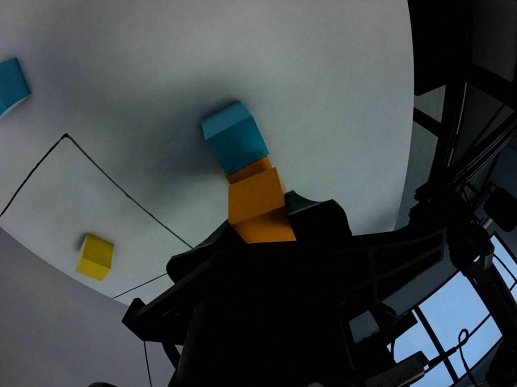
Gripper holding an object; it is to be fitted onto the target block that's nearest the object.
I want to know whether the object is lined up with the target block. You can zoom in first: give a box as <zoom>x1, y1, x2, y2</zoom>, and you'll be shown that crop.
<zoom>190, 100, 340, 250</zoom>
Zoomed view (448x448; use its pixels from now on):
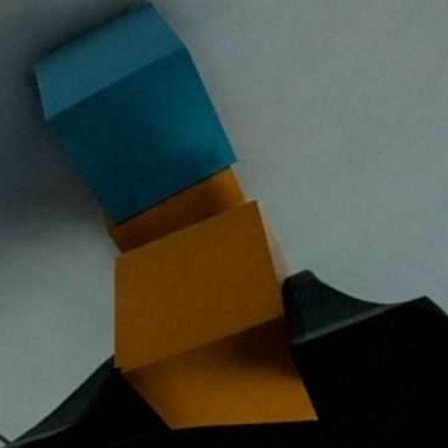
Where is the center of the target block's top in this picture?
(194, 245)
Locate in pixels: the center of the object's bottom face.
(214, 278)
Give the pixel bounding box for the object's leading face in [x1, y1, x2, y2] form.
[114, 198, 305, 345]
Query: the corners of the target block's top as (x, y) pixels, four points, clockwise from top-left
(105, 231), (231, 165), (272, 257), (161, 314)
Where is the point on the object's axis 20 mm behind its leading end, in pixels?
(222, 333)
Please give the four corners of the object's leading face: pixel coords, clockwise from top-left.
(114, 256), (256, 198), (305, 298), (179, 345)
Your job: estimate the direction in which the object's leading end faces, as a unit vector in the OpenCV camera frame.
[-0.09, -0.68, 0.73]
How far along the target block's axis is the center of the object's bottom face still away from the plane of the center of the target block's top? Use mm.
23.6 mm
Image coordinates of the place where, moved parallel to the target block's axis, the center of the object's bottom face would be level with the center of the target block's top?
(190, 228)
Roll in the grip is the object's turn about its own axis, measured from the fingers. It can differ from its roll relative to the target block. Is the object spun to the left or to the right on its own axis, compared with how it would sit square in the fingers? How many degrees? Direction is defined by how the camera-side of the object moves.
Left, 2.1°
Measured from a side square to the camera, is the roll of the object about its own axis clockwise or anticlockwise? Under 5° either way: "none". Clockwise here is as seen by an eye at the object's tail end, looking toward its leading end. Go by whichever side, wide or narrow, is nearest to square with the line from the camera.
Anticlockwise
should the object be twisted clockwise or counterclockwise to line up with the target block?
clockwise
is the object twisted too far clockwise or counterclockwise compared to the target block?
counterclockwise
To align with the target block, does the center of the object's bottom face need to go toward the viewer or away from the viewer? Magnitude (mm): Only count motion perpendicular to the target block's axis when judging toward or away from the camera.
Away, 6.5 mm
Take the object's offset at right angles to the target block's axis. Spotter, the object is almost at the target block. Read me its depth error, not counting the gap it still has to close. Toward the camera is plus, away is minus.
+6.5 mm
